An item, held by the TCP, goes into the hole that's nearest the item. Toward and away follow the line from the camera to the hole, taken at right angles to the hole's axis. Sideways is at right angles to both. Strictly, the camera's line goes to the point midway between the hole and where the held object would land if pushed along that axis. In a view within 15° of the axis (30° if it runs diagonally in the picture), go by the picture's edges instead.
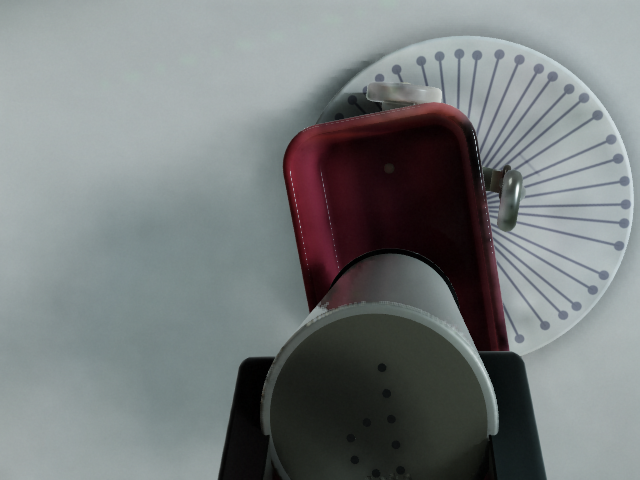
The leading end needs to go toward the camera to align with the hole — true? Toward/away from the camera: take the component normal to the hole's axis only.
Yes
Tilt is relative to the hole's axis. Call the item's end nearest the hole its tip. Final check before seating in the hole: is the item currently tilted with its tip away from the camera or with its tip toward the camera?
It is tilted with its tip 7° away from the camera.
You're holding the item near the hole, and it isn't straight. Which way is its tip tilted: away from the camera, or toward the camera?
away
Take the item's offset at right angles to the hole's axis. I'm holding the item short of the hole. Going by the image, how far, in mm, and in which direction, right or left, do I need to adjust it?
2 mm, right
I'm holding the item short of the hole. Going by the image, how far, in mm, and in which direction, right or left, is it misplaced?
2 mm, left
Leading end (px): [391, 314]
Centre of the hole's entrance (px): [401, 309]
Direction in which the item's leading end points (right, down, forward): [0.13, -0.06, 0.99]
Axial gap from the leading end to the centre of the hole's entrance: 4 mm
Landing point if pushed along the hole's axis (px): [393, 310]
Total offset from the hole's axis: 2 mm
